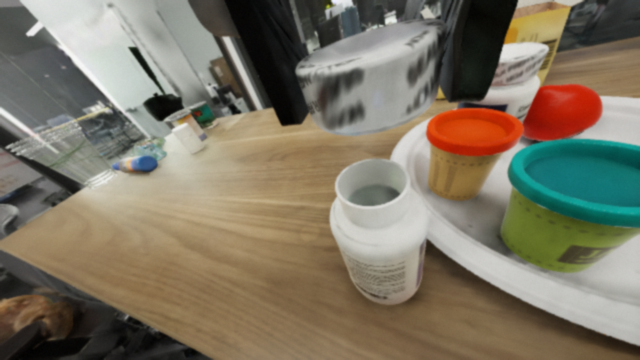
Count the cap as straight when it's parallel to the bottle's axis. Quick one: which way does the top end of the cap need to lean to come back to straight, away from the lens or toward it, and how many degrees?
Away from the lens, 2°
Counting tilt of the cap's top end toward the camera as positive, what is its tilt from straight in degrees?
2°
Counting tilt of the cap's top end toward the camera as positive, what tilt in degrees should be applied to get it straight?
-2°
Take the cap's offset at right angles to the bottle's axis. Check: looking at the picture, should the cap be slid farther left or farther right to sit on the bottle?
Farther left
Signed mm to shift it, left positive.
3.1 mm
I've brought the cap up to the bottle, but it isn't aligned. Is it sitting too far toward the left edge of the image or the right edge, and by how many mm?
The right edge, 3.1 mm
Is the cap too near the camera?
No
